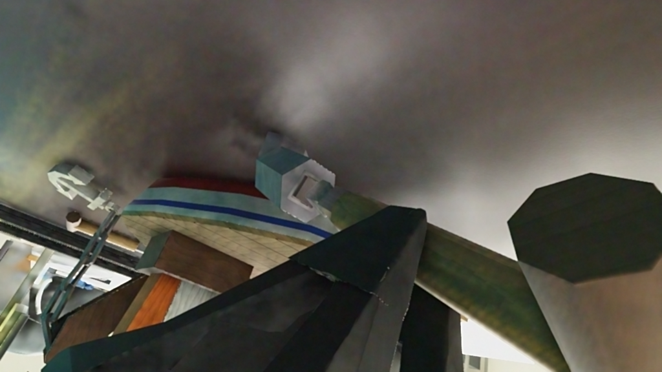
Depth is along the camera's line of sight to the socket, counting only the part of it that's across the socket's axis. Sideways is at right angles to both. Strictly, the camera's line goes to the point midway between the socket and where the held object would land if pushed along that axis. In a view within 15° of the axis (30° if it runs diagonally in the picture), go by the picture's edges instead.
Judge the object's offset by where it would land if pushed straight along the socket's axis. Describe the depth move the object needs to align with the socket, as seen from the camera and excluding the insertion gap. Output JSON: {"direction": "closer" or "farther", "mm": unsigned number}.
{"direction": "closer", "mm": 2}

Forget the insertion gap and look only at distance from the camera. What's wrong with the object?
Too far from the camera.

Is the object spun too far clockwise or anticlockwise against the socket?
clockwise

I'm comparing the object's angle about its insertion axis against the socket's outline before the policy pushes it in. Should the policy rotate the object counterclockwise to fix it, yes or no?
Yes.

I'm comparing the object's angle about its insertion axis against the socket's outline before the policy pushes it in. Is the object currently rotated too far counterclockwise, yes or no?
No.
